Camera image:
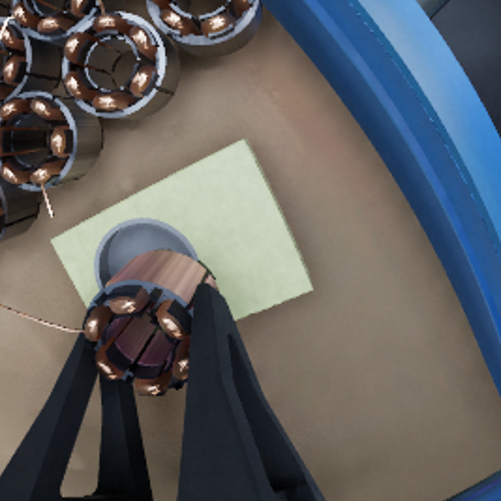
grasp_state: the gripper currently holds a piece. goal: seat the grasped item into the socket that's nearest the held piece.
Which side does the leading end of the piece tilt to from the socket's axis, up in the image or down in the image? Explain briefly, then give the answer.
Leading end at (171, 295)
30 mm back along its center line: (141, 342)
If it were straight, that would be at (146, 334)
The difference has a component of 9.0 px down in the image
At about 3.1 px/mm, that's 9.0 / 3.1 = 2.9 mm
Its rear end leans asin(2.9 / 30) = 6° that way, so its leading end points up in the image
So: up

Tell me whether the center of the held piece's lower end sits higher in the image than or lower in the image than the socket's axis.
lower

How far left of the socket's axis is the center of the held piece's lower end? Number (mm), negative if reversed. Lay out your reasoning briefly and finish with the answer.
Leading end at (171, 295), socket at (145, 273)
Gap along the axis ≈ 14.6 mm
Pushed straight in, it lands at (180, 281)
Its miss has a component of 35.0 px right
Scale that way ≈ 2.57 px/mm
Offset = 35.0 / 2.57 = 13.6 mm
So: -13.6

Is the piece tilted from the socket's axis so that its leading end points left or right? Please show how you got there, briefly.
Leading end at (171, 295)
30 mm back along its center line: (141, 342)
If it were straight, that would be at (146, 334)
The difference has a component of 5.4 px left
At about 3.4 px/mm, that's 5.4 / 3.4 = 1.6 mm
Its rear end leans asin(1.6 / 30) = 3° that way, so its leading end points right
So: right
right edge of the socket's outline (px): (196, 278)
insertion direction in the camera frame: [0.28, -0.29, 0.92]
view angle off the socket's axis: 25 deg
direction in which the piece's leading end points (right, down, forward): [0.33, -0.37, 0.87]
